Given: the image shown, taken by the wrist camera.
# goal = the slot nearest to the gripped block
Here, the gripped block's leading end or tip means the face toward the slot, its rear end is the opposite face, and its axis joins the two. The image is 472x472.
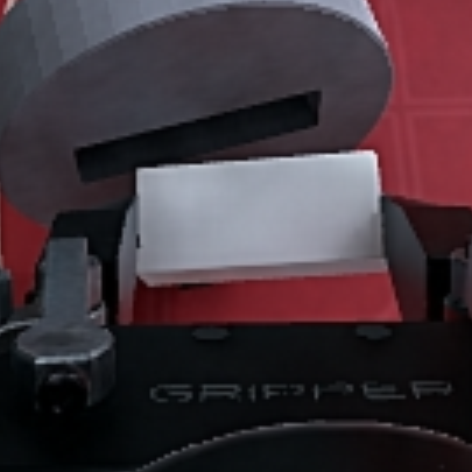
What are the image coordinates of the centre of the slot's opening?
[199, 137]
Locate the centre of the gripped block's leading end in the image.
[257, 167]
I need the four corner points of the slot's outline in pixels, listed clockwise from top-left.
[72, 149], [321, 88], [318, 126], [81, 184]
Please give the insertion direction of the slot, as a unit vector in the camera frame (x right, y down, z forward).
[-0.25, -0.78, 0.57]
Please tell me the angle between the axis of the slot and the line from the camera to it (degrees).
59 deg
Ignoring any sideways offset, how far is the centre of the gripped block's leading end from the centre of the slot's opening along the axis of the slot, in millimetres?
10.2 mm
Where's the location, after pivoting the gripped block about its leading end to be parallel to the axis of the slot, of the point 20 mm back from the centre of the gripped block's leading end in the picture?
[285, 251]
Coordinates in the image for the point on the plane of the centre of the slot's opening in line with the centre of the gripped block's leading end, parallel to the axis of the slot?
[243, 127]
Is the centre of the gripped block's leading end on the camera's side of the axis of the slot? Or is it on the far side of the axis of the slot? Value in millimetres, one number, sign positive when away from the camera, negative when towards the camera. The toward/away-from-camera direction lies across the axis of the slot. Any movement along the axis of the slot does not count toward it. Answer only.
+1.9
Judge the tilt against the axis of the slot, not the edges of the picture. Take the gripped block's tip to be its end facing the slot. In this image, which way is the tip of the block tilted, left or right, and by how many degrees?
Right, 16 degrees
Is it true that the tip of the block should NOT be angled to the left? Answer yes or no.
no
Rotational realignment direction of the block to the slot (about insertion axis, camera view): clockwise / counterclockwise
clockwise
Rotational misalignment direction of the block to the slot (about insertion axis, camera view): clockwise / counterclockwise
counterclockwise
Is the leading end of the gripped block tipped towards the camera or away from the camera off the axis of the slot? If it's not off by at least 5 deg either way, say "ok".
Towards
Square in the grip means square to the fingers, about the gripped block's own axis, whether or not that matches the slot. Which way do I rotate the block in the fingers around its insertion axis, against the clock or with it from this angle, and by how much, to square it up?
With the clock, 10°
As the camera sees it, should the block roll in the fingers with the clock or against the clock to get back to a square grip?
with the clock
